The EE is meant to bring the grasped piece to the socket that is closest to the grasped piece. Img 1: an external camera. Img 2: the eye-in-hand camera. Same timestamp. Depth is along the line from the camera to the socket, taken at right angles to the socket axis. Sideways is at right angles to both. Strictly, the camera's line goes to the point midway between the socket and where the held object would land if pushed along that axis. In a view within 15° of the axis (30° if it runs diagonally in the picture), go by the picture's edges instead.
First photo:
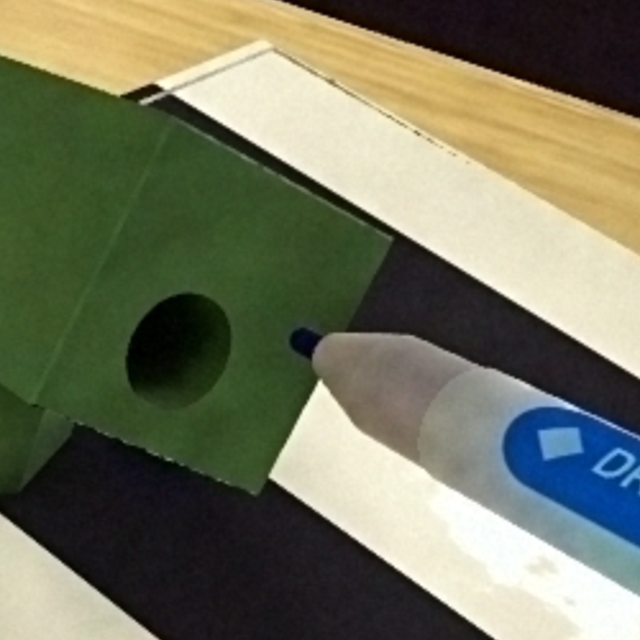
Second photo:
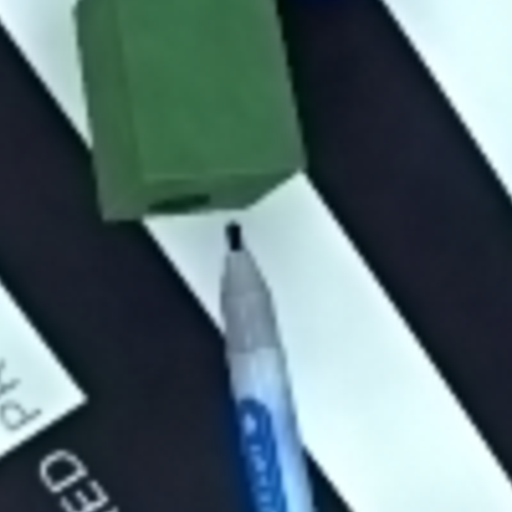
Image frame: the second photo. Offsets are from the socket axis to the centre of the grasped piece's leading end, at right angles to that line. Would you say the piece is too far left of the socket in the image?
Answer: No
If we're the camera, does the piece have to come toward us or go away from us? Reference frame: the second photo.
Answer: away from us
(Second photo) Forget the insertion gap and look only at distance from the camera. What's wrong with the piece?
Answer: Too close to the camera.
